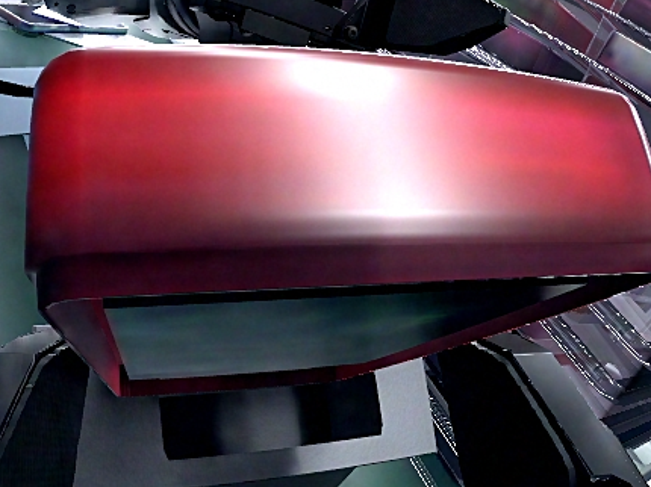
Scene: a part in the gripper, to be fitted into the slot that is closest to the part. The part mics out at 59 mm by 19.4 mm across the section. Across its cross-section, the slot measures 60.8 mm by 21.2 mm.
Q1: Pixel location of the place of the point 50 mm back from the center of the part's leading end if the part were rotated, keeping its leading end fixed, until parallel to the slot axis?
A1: (278, 296)
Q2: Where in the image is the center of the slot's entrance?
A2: (275, 409)
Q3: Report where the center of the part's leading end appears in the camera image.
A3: (226, 353)
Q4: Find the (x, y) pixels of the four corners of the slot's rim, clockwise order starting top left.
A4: (157, 378), (373, 360), (384, 434), (164, 460)
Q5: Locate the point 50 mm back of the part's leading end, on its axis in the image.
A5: (264, 316)
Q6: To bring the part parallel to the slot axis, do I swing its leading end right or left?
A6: left
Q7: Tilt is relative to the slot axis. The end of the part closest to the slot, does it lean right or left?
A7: It leans right.
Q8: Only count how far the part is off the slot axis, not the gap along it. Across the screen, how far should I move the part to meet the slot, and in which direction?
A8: 14 mm to the right
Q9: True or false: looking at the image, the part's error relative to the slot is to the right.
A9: False
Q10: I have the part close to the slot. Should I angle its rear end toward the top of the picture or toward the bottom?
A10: Top
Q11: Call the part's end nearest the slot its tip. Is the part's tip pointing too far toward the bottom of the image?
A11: No
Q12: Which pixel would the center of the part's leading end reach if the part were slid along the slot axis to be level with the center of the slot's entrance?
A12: (224, 355)
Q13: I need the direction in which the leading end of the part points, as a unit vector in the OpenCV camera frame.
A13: [-0.15, 0.22, 0.96]
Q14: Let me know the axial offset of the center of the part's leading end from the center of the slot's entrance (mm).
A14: 3 mm
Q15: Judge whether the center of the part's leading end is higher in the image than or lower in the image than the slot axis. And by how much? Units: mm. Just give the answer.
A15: higher, 14 mm
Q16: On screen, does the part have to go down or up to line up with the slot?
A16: Down
